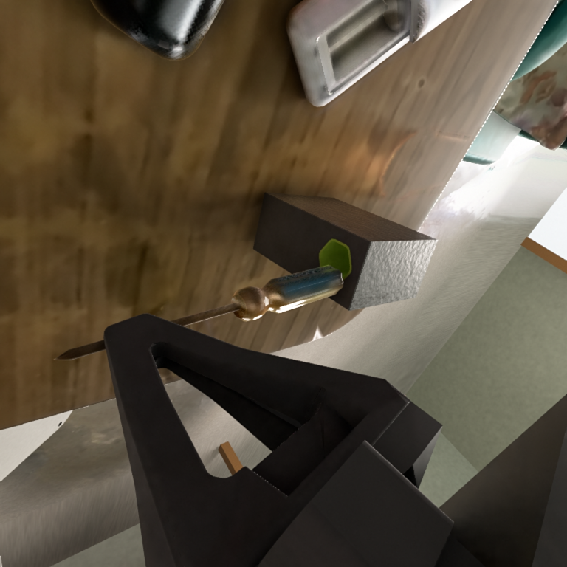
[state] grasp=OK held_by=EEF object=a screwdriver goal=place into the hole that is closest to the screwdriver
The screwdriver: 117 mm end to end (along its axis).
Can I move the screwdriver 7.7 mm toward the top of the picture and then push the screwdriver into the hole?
No. Tilt the screwdriver's tail end 6° toward the top of the picture, pivoting on its leading end. Then make that move, and slide it straight in.
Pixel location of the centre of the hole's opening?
(334, 261)
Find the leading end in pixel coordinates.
(335, 278)
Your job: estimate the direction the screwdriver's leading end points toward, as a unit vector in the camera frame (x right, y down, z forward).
[0.72, -0.19, 0.67]
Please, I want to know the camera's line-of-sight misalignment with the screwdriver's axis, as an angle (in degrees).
41
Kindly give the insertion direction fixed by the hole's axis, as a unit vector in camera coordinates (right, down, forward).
[0.75, -0.09, 0.66]
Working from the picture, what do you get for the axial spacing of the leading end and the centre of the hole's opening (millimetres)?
2.0
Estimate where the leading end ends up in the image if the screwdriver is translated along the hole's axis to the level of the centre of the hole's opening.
(338, 278)
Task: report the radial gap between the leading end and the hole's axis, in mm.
7.8
